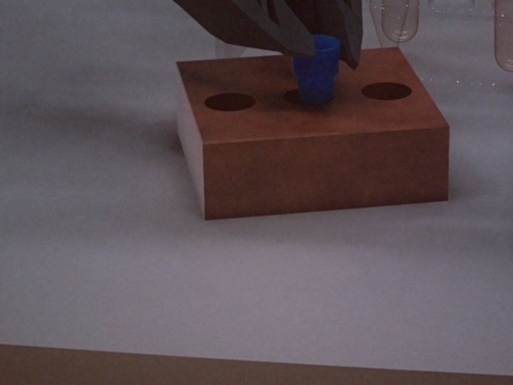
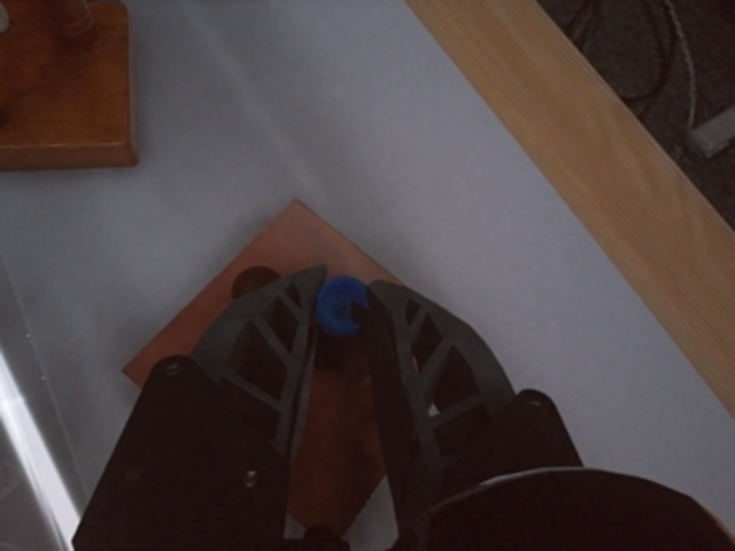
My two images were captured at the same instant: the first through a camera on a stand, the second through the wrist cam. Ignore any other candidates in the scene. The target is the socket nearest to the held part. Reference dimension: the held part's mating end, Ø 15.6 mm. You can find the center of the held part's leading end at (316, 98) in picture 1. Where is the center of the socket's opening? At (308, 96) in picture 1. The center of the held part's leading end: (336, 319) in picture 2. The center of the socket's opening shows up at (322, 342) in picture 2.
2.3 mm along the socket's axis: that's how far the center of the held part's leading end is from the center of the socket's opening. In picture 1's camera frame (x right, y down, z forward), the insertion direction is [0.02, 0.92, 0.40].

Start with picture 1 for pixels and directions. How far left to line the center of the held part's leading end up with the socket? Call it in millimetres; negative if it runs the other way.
2

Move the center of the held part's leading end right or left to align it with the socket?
Left

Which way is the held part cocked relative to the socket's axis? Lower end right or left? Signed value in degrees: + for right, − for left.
0

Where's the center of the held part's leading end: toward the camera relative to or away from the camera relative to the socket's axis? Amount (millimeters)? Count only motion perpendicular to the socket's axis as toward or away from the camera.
Toward, 8 mm

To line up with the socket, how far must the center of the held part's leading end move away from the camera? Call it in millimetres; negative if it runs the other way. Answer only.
8
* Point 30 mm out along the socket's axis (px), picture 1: (307, 11)
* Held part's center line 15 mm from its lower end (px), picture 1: (315, 56)
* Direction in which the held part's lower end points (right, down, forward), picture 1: [0.02, 0.91, 0.41]
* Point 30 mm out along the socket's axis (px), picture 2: (333, 320)
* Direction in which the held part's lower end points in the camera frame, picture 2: [-0.19, 0.33, 0.92]
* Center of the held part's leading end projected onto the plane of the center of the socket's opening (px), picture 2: (335, 321)
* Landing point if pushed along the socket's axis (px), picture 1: (316, 105)

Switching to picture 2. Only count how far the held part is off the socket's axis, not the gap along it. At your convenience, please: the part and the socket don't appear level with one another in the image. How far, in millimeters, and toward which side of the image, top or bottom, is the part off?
Toward the top, 7 mm

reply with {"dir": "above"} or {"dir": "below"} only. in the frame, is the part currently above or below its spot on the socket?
{"dir": "above"}
